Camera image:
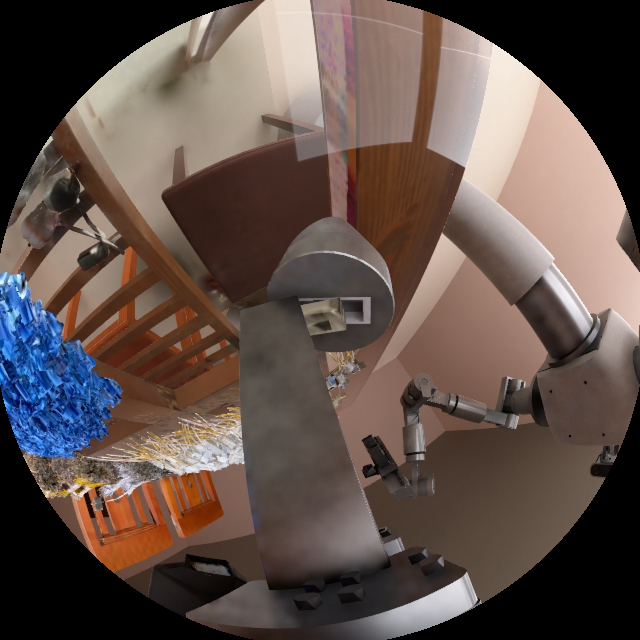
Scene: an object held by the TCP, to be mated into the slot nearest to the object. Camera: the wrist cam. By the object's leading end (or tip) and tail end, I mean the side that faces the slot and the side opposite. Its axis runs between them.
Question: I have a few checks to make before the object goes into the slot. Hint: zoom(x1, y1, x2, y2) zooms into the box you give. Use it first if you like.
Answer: zoom(210, 230, 420, 440)
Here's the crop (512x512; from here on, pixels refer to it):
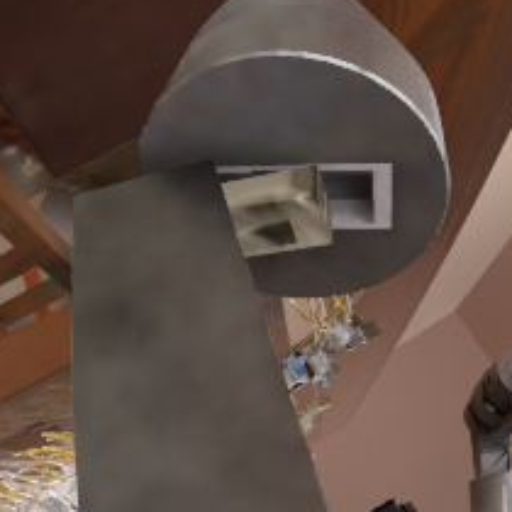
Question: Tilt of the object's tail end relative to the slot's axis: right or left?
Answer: right
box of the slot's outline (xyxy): [200, 169, 374, 224]
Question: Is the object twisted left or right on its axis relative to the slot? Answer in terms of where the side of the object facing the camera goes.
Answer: left
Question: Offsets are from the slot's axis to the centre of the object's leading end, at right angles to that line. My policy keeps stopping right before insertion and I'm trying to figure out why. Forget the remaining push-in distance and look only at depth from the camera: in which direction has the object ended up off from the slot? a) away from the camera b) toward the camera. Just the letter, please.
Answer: a
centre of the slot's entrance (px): [288, 198]
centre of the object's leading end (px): [245, 203]
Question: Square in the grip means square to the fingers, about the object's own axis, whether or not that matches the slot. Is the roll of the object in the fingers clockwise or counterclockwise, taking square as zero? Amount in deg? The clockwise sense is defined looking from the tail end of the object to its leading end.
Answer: counterclockwise, 11 deg
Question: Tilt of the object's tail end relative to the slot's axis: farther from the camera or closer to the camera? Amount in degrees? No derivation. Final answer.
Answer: 0 deg
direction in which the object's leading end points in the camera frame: [0.07, -0.69, 0.72]
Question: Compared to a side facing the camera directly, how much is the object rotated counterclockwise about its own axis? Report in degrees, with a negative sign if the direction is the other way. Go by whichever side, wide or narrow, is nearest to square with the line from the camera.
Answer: +25
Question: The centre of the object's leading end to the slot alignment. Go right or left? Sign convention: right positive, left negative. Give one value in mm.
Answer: +7
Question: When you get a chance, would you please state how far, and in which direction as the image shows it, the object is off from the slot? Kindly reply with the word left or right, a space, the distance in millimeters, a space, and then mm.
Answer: left 7 mm
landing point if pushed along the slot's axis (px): [247, 198]
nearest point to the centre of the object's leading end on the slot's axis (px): [287, 203]
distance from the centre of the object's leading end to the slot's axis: 7 mm
